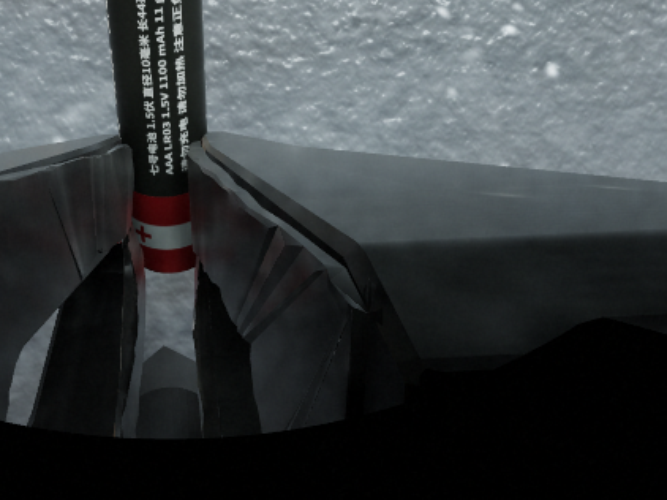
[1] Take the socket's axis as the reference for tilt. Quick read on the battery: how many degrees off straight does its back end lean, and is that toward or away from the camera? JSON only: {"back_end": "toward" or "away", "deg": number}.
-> {"back_end": "toward", "deg": 7}

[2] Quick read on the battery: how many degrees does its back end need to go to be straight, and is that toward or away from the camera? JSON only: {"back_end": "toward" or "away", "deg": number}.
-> {"back_end": "away", "deg": 7}

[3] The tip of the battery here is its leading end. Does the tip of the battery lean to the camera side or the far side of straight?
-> It leans to the far side, by 7°.

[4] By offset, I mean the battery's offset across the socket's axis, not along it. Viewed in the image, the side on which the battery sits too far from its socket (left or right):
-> Right

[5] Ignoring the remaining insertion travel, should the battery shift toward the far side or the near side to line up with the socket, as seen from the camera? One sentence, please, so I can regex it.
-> It should shift toward the far side.
